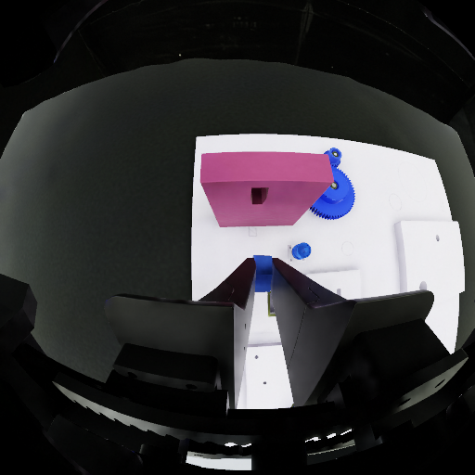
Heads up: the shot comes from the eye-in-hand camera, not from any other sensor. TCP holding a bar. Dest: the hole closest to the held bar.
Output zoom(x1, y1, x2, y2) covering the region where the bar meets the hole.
zoom(150, 160, 330, 340)
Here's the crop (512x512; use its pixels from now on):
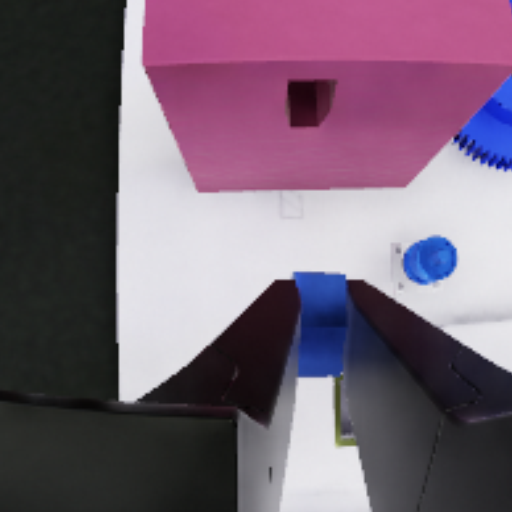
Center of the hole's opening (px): (308, 106)
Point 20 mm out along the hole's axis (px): (313, 196)
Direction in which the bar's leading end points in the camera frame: [0.02, -0.90, 0.44]
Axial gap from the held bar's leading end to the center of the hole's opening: 35.1 mm
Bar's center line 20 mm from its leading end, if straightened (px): (318, 368)
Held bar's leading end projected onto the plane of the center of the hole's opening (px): (307, 106)
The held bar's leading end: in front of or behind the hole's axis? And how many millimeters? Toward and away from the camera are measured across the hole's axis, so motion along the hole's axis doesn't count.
Behind, 0.1 mm
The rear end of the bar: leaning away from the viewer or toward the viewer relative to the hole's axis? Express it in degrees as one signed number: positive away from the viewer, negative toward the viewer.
-15.6
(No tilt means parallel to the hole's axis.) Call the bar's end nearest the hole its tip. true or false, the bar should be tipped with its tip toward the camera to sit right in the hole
true
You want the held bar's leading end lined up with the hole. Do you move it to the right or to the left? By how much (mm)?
Right, 0.2 mm
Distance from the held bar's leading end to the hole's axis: 0.3 mm
